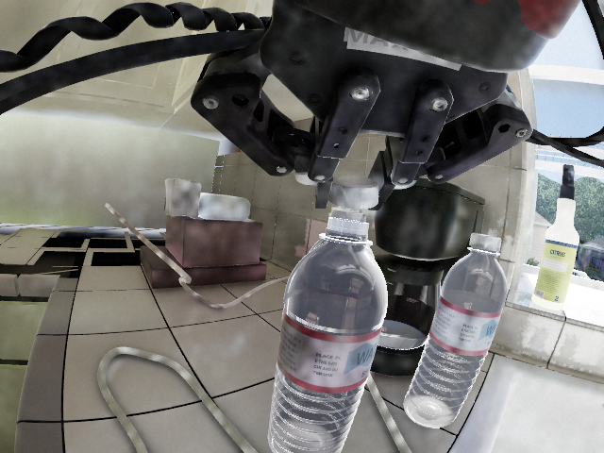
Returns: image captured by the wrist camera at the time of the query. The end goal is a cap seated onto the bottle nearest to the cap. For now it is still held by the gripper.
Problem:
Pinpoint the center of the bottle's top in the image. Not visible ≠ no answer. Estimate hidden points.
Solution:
[348, 220]
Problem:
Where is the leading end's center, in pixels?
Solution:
[352, 199]
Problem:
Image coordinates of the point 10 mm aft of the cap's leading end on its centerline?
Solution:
[353, 183]
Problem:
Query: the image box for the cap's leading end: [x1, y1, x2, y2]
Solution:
[326, 191, 377, 209]
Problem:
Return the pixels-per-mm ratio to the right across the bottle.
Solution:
1.7
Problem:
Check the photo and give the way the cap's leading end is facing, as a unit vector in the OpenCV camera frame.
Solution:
[-0.02, 0.90, 0.43]
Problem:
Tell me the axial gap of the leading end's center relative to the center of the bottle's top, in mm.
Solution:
12.1
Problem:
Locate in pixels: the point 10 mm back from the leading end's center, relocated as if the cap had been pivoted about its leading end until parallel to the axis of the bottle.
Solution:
[354, 182]
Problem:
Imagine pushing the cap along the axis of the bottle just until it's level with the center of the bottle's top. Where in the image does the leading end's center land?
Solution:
[349, 220]
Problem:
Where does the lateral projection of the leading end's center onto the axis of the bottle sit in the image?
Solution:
[351, 199]
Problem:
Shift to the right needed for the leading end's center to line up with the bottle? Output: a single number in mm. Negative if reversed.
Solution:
-0.5
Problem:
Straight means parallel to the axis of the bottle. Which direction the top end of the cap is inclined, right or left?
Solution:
It is inclined to the left.
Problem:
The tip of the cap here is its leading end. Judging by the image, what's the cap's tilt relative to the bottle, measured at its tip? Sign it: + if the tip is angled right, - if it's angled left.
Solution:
1.9°
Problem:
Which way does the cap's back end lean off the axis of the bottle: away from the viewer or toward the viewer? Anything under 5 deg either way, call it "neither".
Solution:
toward
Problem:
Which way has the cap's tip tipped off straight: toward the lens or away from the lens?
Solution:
Away from the lens, by 20.7°.
